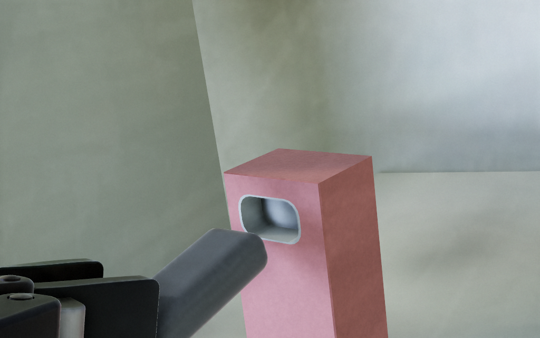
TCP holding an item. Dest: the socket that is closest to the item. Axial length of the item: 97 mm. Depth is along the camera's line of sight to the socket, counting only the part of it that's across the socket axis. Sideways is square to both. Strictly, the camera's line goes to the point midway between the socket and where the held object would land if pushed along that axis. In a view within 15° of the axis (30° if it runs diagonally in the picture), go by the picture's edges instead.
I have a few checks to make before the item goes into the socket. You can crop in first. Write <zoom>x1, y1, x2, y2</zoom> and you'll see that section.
<zoom>70, 68, 340, 338</zoom>
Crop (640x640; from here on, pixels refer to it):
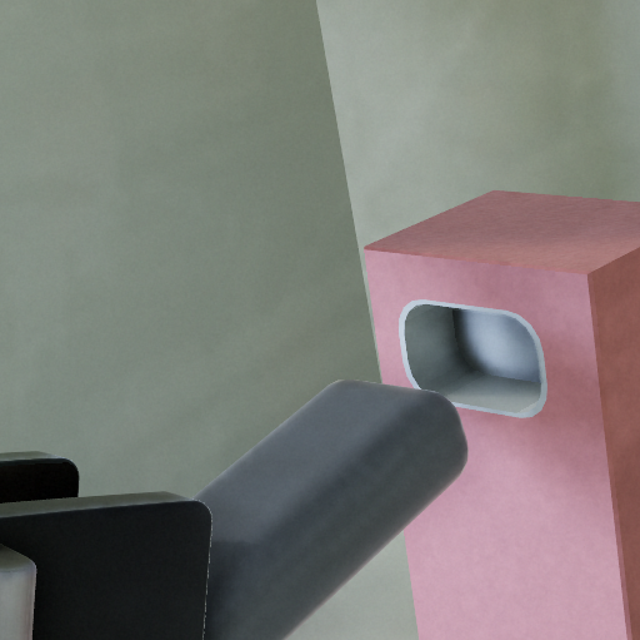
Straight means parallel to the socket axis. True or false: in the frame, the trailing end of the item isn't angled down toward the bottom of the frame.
False
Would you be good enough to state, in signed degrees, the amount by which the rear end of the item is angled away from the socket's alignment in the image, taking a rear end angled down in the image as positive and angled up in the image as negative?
+10.1°
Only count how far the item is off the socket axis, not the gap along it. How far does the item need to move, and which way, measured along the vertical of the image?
3 mm toward the top
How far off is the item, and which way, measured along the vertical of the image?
3 mm toward the bottom
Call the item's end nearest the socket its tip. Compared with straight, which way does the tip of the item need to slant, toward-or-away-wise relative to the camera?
Away from the camera
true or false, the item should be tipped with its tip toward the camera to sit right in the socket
false
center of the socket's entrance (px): [470, 358]
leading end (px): [411, 413]
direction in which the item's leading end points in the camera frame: [0.58, -0.46, 0.67]
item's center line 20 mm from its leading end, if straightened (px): [313, 467]
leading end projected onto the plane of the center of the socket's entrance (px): [476, 378]
